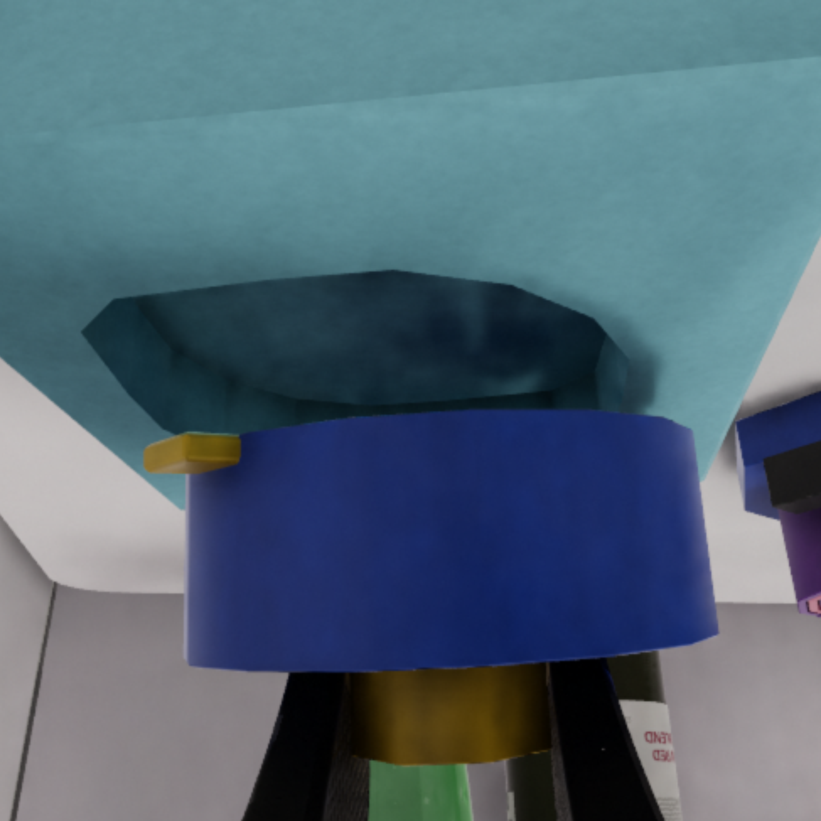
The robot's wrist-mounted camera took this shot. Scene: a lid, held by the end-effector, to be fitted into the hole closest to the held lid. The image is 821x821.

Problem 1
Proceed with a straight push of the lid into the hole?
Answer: No. Swing the lid's back end 13° closer to the camera, pivoting on its leading end. Shift the lid 0.83 cm left and 0.10 cm closer to the camera. Then push it straight in.
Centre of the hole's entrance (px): [379, 396]
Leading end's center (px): [437, 451]
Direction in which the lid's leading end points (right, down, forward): [-0.05, -0.96, 0.26]
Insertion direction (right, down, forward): [-0.02, -0.88, 0.47]
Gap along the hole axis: 0.84 cm
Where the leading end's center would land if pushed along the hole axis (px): [435, 398]
